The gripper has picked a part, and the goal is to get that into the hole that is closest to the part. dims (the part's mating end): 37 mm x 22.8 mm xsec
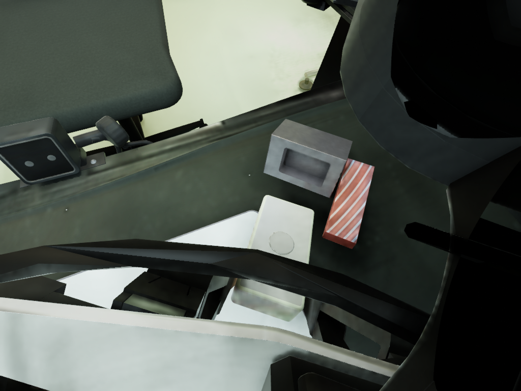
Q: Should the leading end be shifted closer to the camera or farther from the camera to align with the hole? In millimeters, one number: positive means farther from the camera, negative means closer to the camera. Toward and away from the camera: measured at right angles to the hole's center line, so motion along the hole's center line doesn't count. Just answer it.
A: -15.7

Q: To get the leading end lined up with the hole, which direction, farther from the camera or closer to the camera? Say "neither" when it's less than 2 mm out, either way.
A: closer

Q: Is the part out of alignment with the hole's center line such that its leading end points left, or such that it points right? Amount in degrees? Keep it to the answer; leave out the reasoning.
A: 10° left

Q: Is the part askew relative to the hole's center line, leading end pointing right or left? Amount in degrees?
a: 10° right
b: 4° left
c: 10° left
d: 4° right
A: c

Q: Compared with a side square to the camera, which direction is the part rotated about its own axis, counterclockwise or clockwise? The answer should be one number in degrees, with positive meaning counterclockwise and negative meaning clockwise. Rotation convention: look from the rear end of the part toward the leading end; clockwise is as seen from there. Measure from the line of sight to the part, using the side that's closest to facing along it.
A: -8

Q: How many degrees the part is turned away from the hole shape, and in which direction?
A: 5° clockwise

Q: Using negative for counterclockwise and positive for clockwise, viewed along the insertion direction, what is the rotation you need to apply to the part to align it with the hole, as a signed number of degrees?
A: -5°

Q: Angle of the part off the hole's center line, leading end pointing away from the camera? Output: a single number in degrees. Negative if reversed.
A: -6

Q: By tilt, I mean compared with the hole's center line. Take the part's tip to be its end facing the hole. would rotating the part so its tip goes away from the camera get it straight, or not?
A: yes

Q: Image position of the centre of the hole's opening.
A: (303, 167)

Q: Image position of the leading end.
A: (286, 210)

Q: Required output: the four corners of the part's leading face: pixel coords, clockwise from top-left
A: (266, 192), (314, 209), (303, 227), (259, 212)

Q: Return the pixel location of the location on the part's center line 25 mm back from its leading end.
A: (279, 238)

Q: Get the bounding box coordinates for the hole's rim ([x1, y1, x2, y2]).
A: [278, 147, 331, 187]

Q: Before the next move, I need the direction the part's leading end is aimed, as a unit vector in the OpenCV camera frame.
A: [0.24, -0.69, 0.68]

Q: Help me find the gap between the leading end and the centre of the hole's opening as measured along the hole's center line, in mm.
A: 37.4

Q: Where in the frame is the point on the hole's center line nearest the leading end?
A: (289, 193)

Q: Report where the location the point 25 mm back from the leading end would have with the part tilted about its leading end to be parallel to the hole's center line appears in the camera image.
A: (274, 233)

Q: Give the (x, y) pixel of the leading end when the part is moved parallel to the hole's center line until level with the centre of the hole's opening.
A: (299, 184)

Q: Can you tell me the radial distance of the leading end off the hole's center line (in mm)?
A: 16.1
